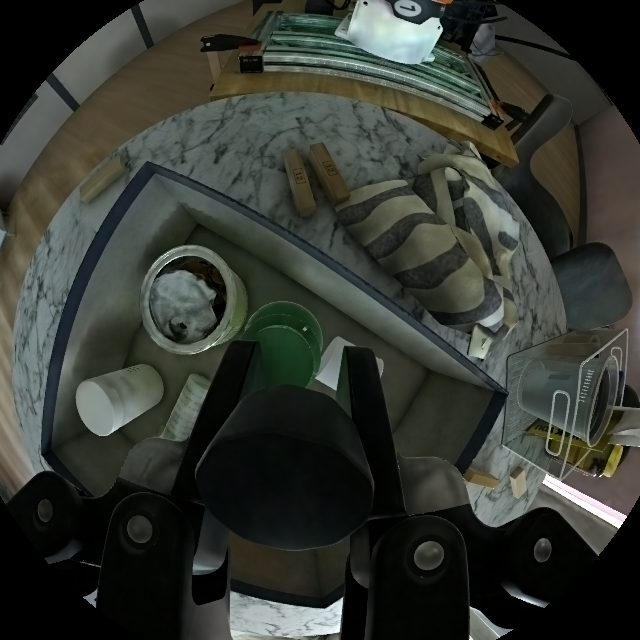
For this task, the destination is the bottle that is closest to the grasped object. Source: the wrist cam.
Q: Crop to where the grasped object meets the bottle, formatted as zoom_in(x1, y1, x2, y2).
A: zoom_in(110, 170, 420, 480)
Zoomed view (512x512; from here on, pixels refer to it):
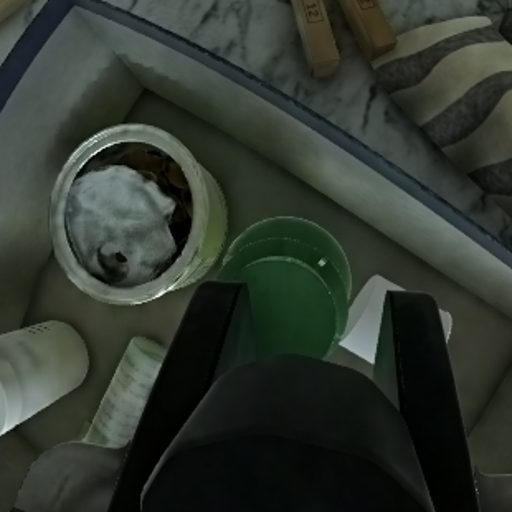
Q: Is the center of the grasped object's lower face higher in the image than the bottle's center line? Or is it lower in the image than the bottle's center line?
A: Lower
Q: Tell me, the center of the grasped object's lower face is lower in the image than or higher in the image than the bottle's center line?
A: Lower
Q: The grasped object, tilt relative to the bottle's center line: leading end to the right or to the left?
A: Right
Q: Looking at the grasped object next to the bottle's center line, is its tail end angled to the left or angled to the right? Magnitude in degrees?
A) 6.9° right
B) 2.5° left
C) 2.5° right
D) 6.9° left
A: D
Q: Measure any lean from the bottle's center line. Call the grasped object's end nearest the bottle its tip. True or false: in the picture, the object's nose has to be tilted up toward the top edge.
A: False
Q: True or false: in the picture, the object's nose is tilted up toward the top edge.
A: True
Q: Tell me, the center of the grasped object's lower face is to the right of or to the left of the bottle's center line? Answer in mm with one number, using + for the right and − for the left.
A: 3.4
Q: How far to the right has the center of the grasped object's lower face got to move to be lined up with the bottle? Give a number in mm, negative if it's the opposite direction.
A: -3.4
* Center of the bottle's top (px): [275, 321]
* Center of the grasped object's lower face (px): [299, 453]
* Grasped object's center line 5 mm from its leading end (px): [294, 482]
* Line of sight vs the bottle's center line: 9.9°
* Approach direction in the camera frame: [-0.12, 0.01, 0.99]
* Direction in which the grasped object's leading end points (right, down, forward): [0.00, -0.10, 1.00]
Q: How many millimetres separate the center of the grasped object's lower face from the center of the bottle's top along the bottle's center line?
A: Can't tell exactly from nearly end-on: roughly 22 to 33 mm. A side view would settle it.
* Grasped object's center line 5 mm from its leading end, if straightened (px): [301, 477]
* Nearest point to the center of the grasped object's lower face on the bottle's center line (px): [262, 368]
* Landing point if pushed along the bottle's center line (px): [297, 376]
